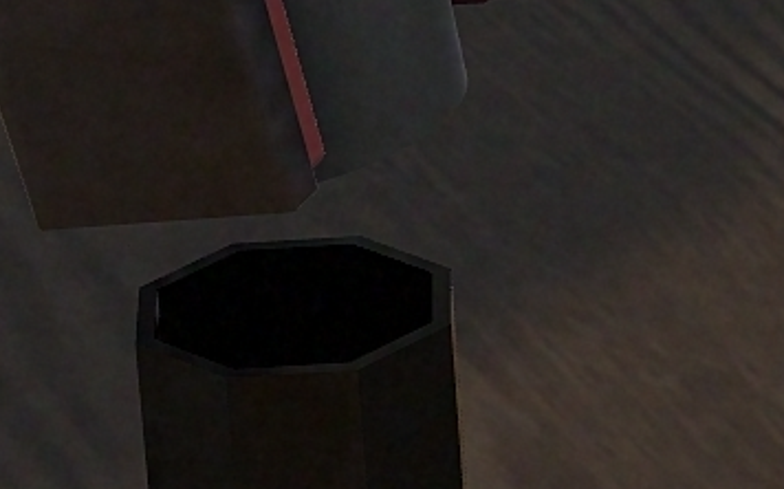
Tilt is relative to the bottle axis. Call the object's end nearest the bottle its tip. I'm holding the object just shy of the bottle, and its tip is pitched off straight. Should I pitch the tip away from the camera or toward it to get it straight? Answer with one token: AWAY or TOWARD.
AWAY
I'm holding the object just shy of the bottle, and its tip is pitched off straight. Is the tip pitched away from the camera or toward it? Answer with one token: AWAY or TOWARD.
TOWARD
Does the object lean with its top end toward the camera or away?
away
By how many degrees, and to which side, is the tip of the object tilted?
7° to the right
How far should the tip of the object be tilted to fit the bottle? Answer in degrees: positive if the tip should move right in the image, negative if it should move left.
-7°
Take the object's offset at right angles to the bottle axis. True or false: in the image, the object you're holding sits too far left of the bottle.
True
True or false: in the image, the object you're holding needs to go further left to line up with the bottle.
False
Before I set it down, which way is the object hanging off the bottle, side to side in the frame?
Left
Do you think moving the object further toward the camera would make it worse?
Yes
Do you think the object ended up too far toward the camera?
Yes
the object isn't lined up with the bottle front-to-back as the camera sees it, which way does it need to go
back, away from the camera
